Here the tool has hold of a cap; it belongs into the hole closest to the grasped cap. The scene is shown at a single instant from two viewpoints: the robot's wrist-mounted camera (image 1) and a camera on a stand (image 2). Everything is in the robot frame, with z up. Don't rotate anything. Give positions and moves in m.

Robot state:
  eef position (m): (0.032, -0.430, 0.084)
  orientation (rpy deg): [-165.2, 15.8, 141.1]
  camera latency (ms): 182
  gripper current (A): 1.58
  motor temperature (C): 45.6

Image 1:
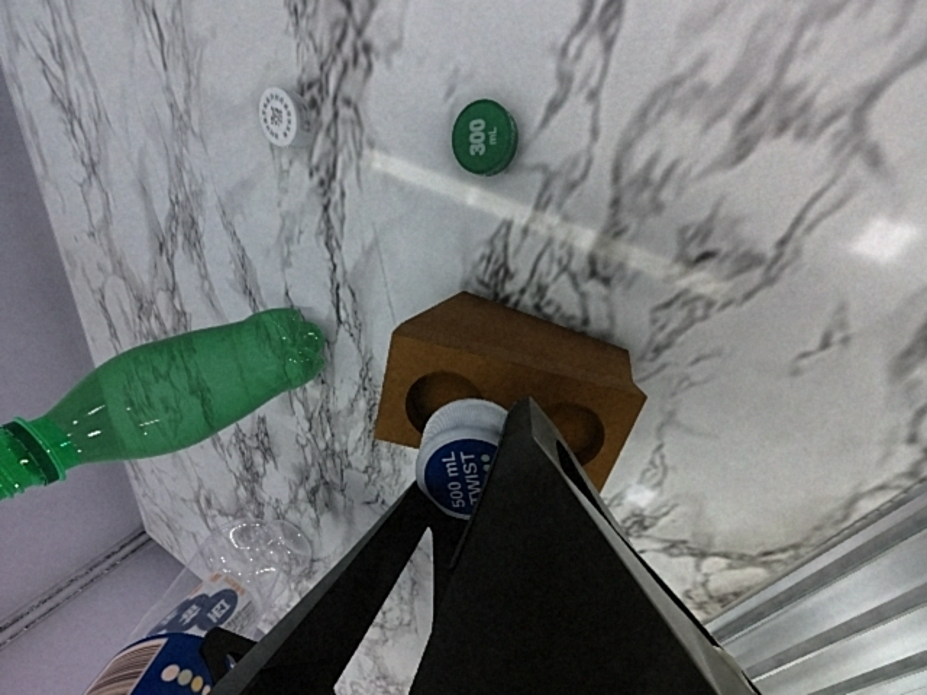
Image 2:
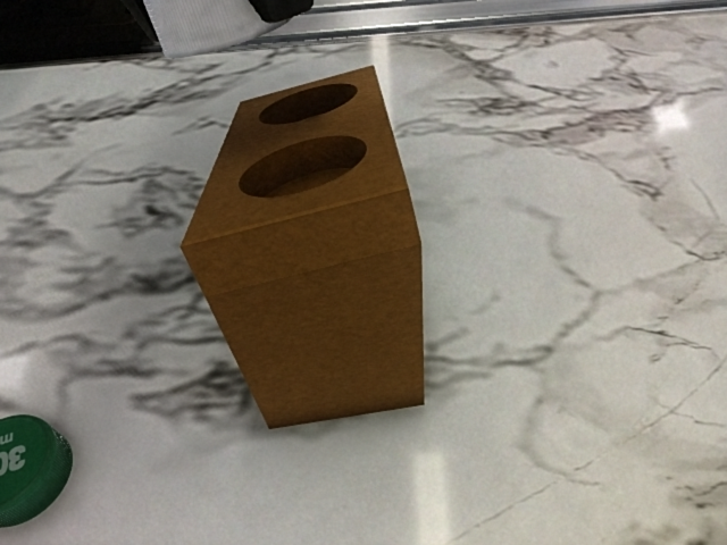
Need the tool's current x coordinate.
0.032 m
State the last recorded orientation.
[-165.2, 15.8, 141.1]
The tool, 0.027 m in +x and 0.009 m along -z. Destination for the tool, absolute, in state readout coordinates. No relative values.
(0.059, -0.430, 0.075)
